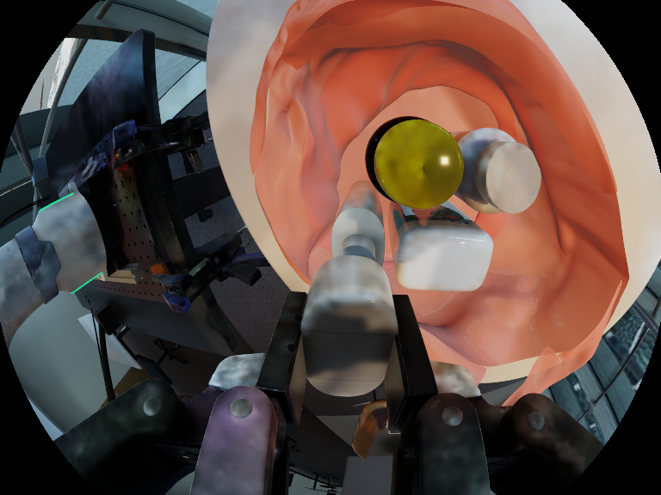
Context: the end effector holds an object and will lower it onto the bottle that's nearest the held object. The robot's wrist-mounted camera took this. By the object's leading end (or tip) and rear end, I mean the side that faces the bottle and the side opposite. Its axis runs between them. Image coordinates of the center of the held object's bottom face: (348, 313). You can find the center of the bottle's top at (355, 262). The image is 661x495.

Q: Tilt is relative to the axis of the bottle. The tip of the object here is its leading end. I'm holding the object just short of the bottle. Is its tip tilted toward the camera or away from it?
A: Away from the camera.

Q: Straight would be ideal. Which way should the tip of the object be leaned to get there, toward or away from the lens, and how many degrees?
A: Toward the lens, 2°

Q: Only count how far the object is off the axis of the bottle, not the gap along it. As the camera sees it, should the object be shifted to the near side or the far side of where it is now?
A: the near side

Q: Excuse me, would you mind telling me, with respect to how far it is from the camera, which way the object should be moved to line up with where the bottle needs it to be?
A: Nearer the camera

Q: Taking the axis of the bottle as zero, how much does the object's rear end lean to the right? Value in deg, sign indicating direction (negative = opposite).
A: 5

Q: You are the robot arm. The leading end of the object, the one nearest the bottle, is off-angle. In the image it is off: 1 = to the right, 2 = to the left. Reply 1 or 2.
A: 2
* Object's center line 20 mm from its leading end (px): (347, 357)
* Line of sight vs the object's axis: 40°
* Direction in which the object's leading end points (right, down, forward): [0.07, -0.40, 0.91]

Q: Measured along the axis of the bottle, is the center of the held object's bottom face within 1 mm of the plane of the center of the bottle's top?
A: No
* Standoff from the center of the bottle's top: 34.4 mm
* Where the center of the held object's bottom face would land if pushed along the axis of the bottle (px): (355, 265)
